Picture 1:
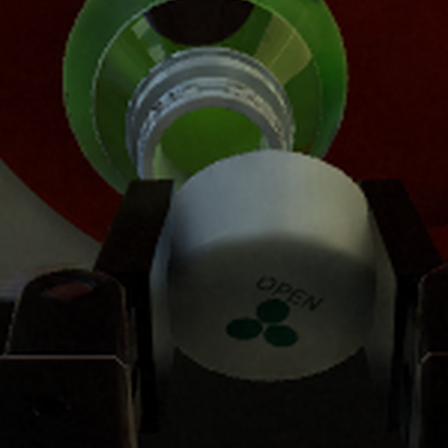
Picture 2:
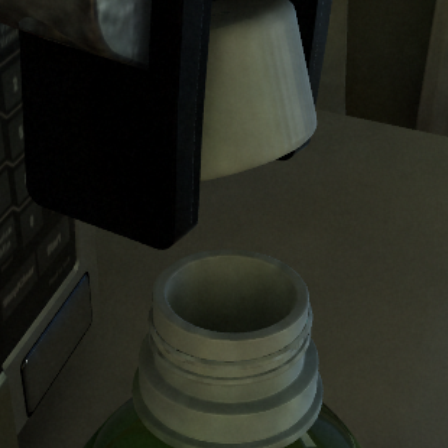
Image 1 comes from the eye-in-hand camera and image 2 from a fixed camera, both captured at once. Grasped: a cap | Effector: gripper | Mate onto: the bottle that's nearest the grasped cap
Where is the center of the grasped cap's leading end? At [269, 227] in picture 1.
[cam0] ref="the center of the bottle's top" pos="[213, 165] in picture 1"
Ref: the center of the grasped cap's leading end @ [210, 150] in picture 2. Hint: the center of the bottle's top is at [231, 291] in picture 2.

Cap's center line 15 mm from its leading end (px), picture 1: [270, 302]
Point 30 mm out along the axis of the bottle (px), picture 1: [219, 234]
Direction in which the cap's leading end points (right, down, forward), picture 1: [0.03, -0.47, 0.88]
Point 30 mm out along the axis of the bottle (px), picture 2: [236, 118]
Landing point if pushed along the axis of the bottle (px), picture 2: [208, 315]
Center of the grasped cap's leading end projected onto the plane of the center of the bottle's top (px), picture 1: [255, 163]
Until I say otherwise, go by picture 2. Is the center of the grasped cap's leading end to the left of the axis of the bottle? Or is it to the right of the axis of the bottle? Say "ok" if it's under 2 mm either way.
Left
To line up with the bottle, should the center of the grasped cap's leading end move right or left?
Right
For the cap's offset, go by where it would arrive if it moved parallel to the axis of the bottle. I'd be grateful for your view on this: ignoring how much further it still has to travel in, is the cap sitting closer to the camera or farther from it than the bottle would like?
closer
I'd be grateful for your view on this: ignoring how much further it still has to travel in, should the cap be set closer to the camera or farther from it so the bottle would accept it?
farther
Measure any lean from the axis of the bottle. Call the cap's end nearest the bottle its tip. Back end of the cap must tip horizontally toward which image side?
Right
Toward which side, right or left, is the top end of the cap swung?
left
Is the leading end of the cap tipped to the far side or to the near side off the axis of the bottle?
Near side
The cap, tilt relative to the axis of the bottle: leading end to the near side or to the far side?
Near side
